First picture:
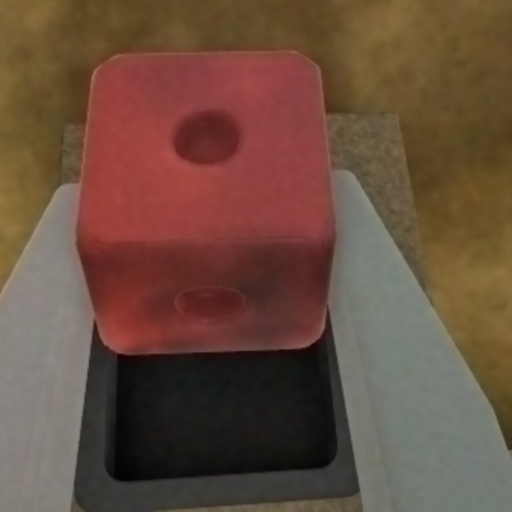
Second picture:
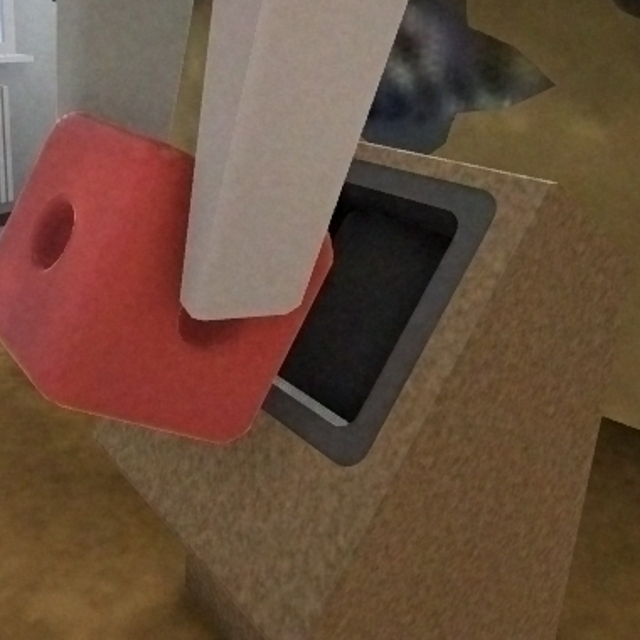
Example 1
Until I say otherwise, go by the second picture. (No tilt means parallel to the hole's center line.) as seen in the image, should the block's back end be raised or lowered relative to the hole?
it should be raised.

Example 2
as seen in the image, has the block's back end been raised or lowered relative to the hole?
it's been lowered.

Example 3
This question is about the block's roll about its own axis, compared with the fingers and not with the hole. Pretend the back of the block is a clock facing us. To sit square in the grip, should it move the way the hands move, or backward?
It should move backward, 2°.

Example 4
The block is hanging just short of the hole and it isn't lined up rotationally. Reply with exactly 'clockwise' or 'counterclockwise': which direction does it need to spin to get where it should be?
counterclockwise

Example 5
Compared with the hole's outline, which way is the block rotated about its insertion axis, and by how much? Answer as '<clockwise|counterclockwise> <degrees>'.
clockwise 2

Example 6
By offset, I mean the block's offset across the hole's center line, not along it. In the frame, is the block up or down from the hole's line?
It's down from the line in the frame.
